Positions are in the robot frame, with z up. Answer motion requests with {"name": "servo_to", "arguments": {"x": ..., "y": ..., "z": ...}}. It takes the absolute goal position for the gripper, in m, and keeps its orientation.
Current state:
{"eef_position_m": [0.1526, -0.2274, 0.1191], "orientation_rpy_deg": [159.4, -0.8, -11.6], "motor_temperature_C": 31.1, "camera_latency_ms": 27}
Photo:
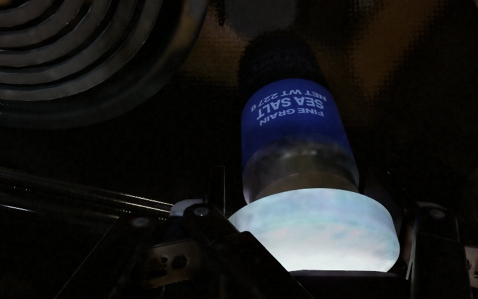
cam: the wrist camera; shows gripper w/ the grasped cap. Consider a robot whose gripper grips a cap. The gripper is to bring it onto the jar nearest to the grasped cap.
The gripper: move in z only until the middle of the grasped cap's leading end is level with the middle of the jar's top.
{"name": "servo_to", "arguments": {"x": 0.1526, "y": -0.2274, "z": 0.0798}}
